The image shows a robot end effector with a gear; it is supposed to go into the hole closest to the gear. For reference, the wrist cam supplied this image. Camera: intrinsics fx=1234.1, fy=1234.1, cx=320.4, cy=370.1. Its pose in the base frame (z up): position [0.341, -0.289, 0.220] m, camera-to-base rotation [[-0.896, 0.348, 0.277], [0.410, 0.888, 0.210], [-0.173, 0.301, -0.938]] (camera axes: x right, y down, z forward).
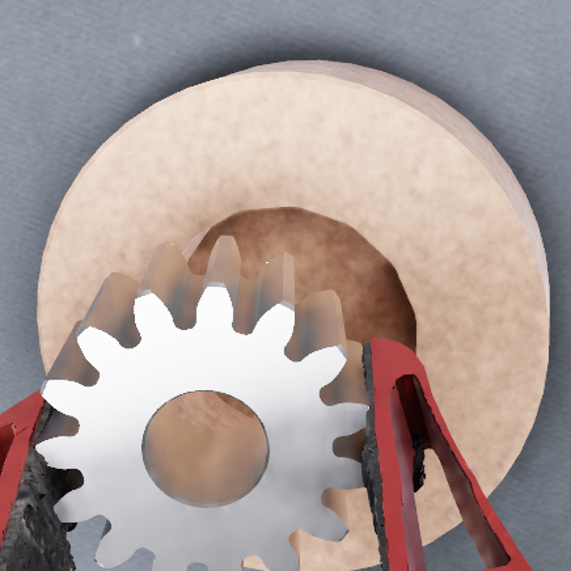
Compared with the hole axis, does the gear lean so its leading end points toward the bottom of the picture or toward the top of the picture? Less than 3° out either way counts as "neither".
neither

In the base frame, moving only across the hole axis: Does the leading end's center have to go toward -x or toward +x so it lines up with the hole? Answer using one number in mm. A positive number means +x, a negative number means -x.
-1.9

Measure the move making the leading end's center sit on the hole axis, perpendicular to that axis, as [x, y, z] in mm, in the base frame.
[-1.9, 3.9, 0.0]

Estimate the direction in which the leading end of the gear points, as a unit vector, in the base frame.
[0.17, -0.10, -0.98]

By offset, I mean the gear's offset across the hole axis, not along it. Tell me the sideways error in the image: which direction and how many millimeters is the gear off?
Left, 3.3 mm

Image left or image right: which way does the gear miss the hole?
Image left

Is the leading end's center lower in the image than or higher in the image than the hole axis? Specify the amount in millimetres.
2.8 mm higher

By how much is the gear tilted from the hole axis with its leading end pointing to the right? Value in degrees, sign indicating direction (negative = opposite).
-11

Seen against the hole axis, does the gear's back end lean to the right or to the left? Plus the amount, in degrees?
11° right

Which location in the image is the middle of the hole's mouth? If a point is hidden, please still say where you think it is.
(283, 339)

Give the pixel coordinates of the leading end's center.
(216, 380)

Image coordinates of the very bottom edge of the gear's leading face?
(220, 515)

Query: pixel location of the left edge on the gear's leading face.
(67, 382)

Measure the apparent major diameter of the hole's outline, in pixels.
268

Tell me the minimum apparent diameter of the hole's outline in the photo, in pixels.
251

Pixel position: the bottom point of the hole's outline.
(284, 464)

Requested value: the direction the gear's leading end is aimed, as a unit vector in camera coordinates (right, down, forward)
[-0.03, -0.33, 0.94]

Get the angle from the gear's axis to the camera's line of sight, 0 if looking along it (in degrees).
20

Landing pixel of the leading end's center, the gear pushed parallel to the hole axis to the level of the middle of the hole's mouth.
(264, 322)
